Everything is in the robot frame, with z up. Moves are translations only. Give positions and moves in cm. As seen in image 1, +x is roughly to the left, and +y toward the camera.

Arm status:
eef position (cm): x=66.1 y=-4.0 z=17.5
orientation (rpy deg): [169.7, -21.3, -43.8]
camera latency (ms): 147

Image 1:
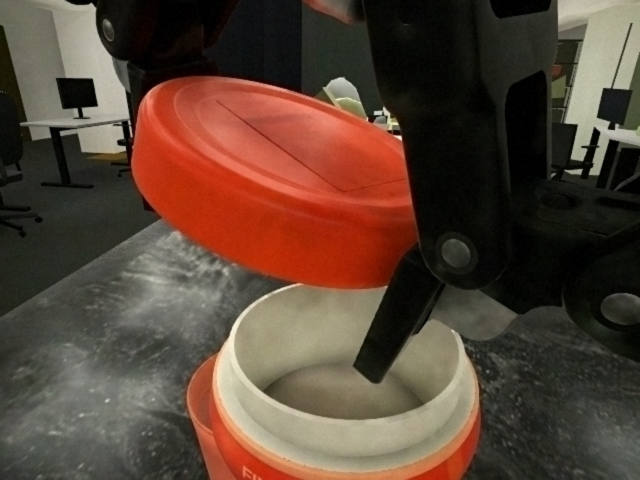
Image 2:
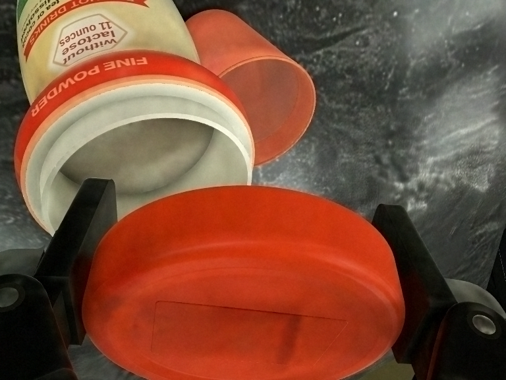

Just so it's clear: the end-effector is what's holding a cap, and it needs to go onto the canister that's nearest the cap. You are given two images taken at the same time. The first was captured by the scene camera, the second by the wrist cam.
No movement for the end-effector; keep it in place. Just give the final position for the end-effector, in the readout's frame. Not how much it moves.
x=66.1 y=-4.0 z=17.5
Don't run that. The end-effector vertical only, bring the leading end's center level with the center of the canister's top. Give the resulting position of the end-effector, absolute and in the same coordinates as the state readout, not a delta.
x=66.1 y=-4.0 z=13.5
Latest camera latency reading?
147 ms
